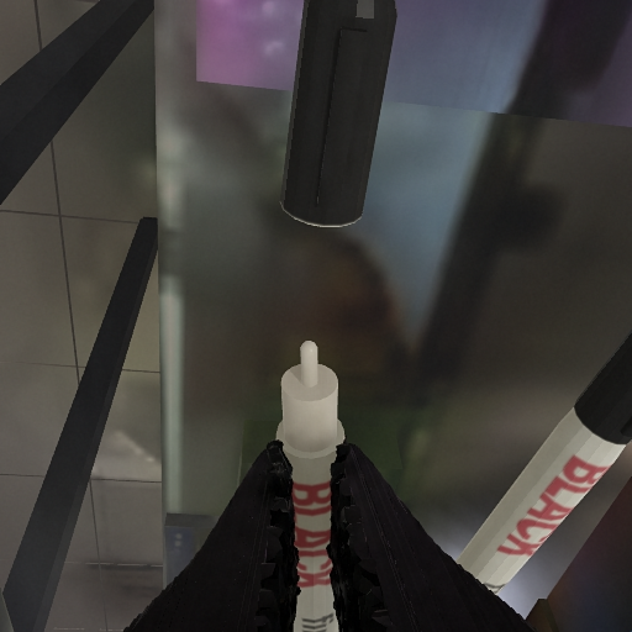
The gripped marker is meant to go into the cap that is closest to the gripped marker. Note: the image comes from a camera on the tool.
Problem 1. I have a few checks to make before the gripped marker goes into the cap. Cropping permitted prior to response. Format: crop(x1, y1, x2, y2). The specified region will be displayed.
crop(170, 140, 540, 510)
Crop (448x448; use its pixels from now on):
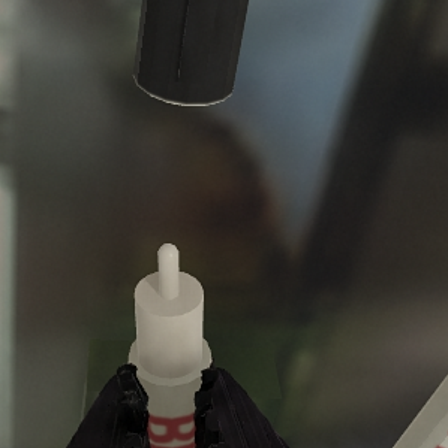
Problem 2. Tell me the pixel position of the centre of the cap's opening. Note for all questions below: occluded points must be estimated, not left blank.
(183, 83)
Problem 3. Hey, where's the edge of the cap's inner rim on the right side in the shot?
(226, 89)
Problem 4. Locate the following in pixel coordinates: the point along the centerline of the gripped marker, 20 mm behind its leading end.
(170, 376)
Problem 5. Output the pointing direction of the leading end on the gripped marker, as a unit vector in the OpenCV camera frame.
[-0.01, -0.80, -0.60]
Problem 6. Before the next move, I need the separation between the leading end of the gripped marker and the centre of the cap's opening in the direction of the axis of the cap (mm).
14
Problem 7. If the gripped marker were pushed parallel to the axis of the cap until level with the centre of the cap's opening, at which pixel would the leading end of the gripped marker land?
(186, 130)
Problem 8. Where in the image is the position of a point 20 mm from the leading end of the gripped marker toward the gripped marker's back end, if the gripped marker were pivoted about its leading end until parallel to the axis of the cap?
(147, 376)
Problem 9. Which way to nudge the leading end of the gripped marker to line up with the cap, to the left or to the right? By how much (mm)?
1 mm left
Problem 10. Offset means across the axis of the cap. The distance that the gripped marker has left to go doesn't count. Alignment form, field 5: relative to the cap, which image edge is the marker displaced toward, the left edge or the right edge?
Right edge
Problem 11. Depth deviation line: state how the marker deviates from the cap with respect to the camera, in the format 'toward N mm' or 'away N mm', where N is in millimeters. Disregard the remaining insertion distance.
toward 9 mm
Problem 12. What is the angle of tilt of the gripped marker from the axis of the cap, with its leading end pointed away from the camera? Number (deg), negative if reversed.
-1
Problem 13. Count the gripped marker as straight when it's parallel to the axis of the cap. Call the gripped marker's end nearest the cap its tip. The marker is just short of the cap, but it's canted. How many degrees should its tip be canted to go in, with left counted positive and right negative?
-8°
